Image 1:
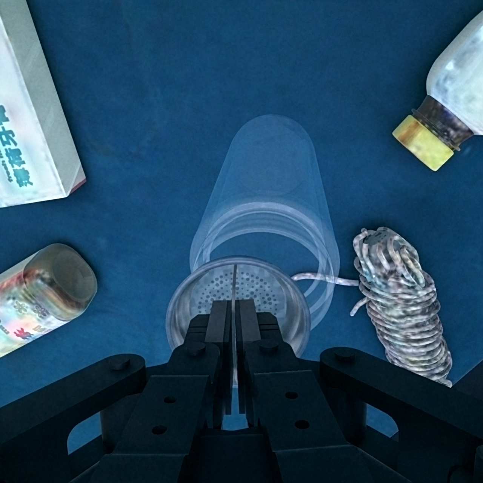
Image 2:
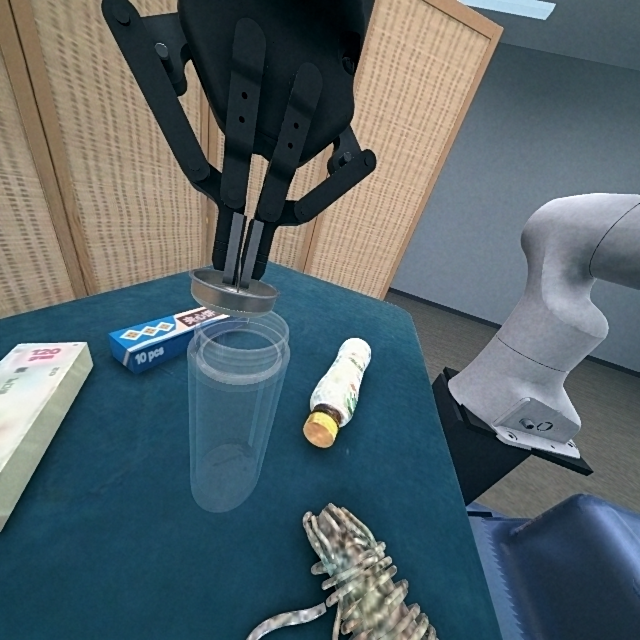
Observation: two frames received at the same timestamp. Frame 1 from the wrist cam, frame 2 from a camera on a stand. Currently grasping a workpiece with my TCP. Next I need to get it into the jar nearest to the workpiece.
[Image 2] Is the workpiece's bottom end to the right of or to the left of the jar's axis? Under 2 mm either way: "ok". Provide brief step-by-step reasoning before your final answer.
Leading end at [233, 305], jar at [246, 323]
Gap along the axis ≈ 12.6 mm
Pushed straight in, it lands at [231, 322]
Its miss has a component of 14.1 px to the left
Scale that way ≈ 1.62 px/mm
Offset = 14.1 / 1.62 = 8.7 mm
Answer: Left
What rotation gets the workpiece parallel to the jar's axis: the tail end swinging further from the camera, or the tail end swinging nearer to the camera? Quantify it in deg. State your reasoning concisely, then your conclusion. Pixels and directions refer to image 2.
If it were straight, the workpiece would be seen about 62° from end-on
It's seen about 71° from end-on
Its tail end leans 71 - 62 = 9° further from the camera, so its leading end points nearer to the camera
Answer: Nearer, 9°
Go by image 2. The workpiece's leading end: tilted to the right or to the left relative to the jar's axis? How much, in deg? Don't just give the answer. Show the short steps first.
Leading end at [233, 305]
20 mm back along its center line: [240, 274]
If it were straight, that would be at [236, 274]
The difference has a component of 3.7 px to the right
At about 1.83 px/mm, that's 3.7 / 1.83 = 2.0 mm
Its tail end leans asin(2.0 / 20) = 6° that way, so its leading end points to the left
Answer: Left, 6°
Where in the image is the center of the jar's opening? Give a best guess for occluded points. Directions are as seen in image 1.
[261, 290]
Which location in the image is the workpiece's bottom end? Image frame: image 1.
[237, 308]
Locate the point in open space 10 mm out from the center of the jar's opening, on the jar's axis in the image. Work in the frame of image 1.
[260, 304]
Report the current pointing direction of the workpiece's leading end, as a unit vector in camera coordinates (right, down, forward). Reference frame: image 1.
[-0.02, -0.31, 0.95]
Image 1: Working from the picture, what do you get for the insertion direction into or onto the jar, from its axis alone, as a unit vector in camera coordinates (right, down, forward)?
[0.08, -0.46, 0.89]
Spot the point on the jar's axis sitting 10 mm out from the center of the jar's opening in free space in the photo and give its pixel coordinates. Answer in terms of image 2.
[247, 310]
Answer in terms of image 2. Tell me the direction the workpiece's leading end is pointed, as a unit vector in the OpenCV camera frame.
[-0.31, 0.91, 0.28]
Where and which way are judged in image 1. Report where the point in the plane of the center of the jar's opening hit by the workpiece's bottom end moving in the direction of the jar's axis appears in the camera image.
[240, 290]
